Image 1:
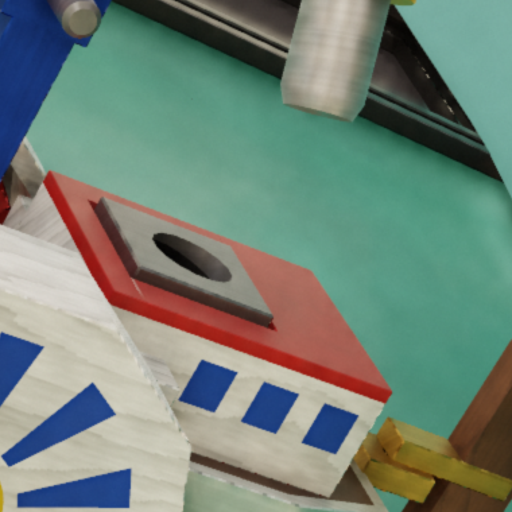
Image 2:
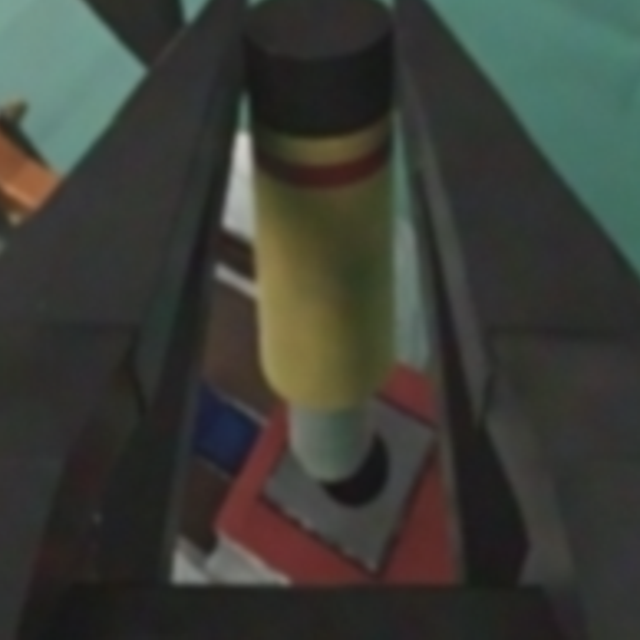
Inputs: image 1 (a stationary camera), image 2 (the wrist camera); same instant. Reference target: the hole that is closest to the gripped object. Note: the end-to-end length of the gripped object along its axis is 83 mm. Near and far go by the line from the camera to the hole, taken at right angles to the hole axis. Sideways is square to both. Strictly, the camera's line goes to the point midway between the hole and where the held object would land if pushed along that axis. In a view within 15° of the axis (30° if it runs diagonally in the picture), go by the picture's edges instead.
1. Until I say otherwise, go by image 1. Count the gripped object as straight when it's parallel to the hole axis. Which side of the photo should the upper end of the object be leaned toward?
The right.
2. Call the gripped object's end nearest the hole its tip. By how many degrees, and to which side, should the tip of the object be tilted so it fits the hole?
15° to the left
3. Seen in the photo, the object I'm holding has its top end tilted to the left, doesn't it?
Yes
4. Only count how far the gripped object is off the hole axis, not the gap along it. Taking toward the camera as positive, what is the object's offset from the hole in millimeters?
3.5 mm
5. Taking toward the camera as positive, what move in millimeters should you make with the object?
-3.5 mm
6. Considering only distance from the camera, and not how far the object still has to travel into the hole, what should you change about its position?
Move it farther from the camera
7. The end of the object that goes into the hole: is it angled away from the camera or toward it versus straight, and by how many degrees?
Toward the camera, 18°
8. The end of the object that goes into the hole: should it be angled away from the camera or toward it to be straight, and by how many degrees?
Away from the camera, 18°
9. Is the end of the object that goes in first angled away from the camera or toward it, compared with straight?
toward
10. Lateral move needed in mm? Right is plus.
-6.1 mm
